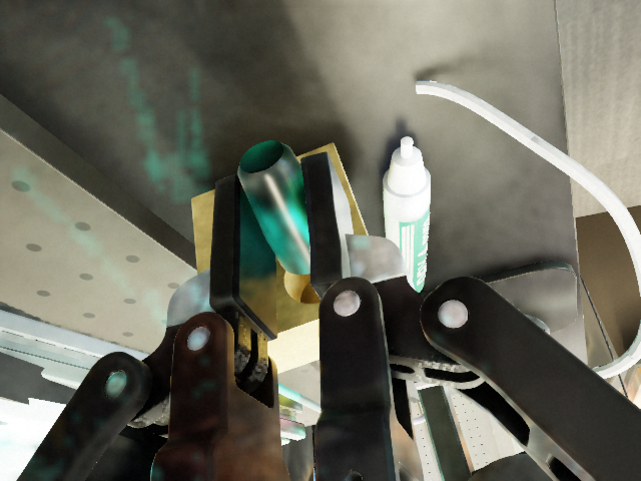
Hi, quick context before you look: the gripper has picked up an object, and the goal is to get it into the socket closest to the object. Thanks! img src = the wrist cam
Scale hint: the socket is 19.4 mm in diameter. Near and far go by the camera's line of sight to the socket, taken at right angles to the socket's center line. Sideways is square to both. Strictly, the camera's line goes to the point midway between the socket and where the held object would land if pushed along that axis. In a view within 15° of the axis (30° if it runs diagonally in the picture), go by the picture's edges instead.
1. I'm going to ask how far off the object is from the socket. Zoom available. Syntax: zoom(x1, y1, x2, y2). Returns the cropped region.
zoom(190, 120, 410, 340)
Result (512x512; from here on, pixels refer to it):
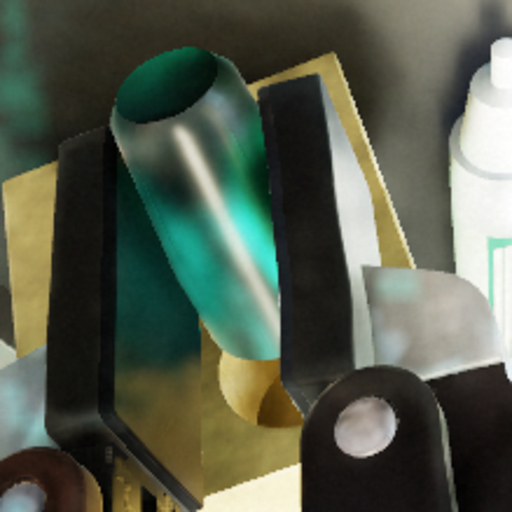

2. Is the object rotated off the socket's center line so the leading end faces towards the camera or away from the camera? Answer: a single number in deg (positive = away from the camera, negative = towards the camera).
-7

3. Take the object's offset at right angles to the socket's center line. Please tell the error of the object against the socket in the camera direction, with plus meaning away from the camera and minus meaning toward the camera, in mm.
+1.6 mm

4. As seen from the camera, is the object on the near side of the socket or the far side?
far
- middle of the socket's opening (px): [291, 359]
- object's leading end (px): [276, 300]
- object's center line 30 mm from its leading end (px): [174, 116]
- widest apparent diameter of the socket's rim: 155 px
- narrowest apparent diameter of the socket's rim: 125 px
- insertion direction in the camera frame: [0.29, 0.54, 0.79]

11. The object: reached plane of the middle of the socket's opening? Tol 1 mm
no
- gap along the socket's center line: 10.0 mm
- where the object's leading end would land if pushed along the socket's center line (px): [300, 341]
